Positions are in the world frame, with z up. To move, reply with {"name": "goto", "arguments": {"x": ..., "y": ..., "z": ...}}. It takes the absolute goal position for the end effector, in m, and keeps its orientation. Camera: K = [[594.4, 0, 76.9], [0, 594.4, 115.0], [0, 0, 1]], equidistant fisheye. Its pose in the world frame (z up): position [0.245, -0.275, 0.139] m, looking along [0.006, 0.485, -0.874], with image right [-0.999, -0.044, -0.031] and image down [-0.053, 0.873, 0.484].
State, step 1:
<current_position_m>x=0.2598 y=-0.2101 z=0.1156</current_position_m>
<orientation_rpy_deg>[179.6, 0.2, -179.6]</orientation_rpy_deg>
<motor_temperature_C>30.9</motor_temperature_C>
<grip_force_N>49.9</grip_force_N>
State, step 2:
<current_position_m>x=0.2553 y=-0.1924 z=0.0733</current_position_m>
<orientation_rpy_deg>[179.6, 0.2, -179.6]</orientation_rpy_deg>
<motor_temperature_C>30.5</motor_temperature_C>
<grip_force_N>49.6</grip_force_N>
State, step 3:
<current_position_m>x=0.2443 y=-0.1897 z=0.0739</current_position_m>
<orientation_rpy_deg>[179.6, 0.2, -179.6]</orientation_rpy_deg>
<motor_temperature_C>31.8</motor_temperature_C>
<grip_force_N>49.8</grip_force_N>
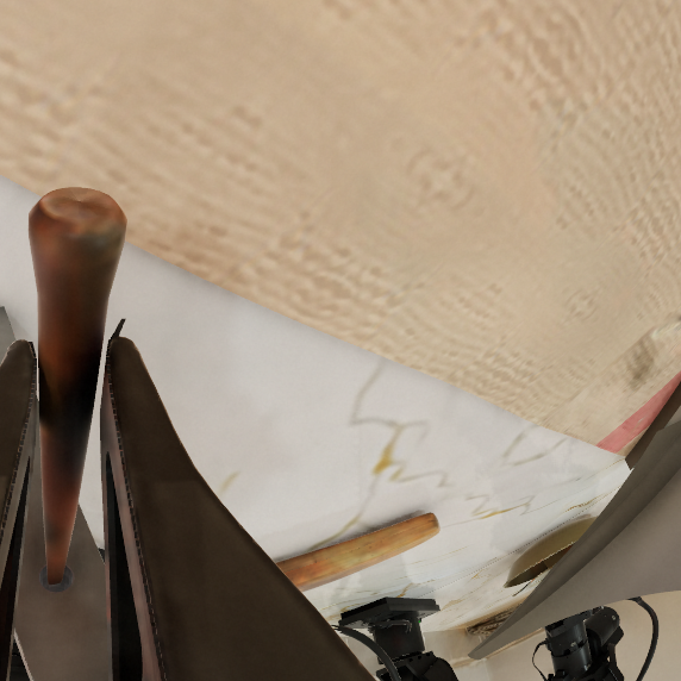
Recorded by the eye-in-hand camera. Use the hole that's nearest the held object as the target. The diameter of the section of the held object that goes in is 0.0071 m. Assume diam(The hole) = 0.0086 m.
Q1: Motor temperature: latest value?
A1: 31.8 C
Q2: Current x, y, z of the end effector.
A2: x=0.2443 y=-0.1897 z=0.0739
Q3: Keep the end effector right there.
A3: {"name": "goto", "arguments": {"x": 0.2443, "y": -0.1897, "z": 0.0739}}
